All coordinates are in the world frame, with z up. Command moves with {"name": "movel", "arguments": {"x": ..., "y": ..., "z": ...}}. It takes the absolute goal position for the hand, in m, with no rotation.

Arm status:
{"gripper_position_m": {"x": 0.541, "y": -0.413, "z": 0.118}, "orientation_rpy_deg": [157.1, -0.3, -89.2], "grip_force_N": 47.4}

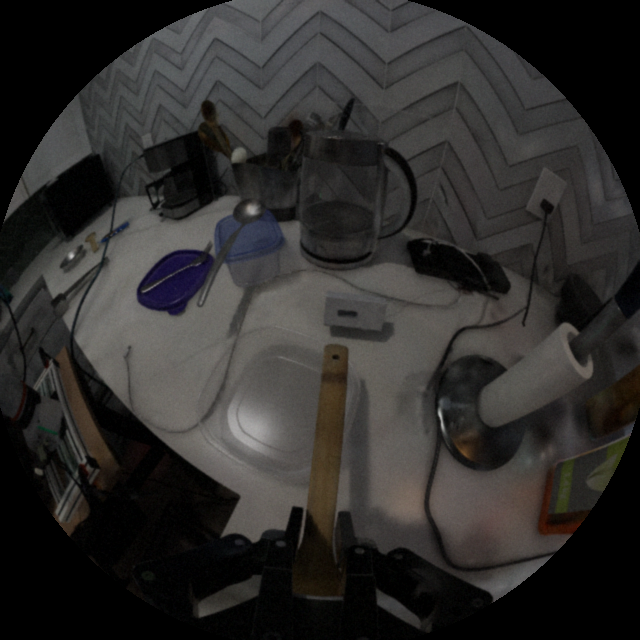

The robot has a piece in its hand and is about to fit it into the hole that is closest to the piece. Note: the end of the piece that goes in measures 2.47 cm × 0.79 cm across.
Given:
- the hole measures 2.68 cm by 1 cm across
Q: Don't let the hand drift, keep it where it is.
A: {"name": "movel", "arguments": {"x": 0.541, "y": -0.413, "z": 0.118}}
